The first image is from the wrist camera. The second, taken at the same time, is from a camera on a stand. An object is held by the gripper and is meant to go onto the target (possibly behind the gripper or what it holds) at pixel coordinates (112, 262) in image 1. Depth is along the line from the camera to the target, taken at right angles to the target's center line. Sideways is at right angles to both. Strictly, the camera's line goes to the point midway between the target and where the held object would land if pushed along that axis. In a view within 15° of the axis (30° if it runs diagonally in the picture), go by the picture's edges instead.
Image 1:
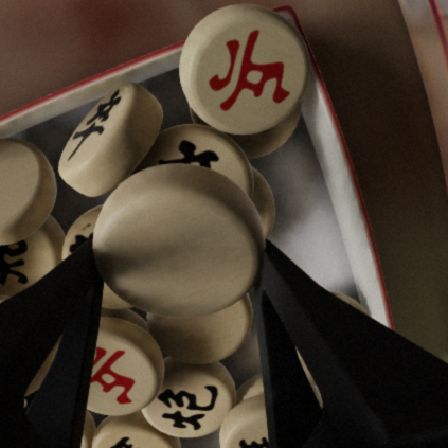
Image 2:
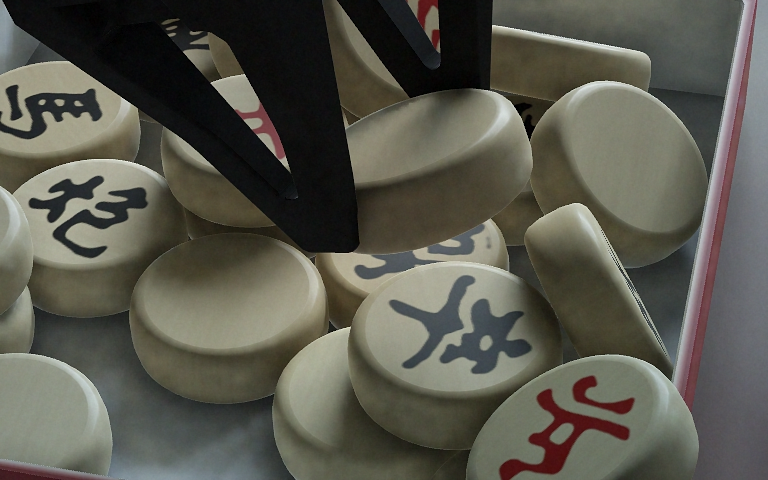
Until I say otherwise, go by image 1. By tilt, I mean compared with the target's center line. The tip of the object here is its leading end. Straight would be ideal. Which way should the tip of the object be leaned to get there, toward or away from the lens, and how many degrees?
Away from the lens, 23°
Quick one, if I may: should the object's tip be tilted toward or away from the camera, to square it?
Away
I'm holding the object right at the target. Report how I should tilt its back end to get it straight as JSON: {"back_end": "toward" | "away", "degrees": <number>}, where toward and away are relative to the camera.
{"back_end": "toward", "degrees": 23}
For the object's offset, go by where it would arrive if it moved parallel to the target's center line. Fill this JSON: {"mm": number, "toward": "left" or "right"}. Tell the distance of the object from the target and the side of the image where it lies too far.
{"mm": 17, "toward": "right"}
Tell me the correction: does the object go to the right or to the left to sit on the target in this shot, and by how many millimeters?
To the left, 17 millimeters
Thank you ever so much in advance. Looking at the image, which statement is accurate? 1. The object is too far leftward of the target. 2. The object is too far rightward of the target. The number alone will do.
2
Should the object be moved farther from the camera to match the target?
Yes
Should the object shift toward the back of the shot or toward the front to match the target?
Toward the back
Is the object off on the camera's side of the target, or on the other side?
the camera's side
